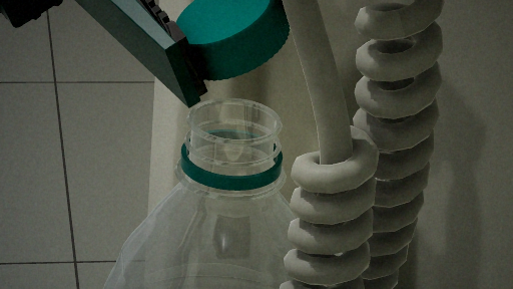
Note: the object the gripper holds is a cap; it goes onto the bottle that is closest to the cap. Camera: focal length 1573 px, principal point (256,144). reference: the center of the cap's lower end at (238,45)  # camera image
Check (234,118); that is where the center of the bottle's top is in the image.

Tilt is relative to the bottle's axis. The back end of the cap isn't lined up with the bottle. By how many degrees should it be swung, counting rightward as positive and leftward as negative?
+25.6°
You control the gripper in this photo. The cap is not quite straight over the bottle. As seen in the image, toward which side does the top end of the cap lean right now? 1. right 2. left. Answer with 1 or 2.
2
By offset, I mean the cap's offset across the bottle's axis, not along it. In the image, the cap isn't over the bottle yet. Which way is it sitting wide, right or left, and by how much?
Left, 0.8 mm
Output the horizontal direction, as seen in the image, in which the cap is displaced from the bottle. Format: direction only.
left
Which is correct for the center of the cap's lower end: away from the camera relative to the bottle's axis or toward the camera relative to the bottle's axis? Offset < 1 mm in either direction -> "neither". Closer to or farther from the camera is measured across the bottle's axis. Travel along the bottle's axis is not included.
away
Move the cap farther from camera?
No
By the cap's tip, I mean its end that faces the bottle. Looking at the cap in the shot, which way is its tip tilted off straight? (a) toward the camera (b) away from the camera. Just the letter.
b
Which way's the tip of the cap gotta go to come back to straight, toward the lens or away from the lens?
Toward
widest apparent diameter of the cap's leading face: 112 px
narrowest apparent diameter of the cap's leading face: 56 px
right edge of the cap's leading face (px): (290,29)
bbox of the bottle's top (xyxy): [187, 97, 282, 141]
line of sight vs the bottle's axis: 62.7°
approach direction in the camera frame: [-0.08, 0.88, 0.47]
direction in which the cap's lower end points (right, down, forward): [0.37, 0.75, 0.55]
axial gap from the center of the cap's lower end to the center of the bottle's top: 2.19 cm
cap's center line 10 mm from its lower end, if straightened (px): (240,13)
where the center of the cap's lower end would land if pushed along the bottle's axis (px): (232,113)
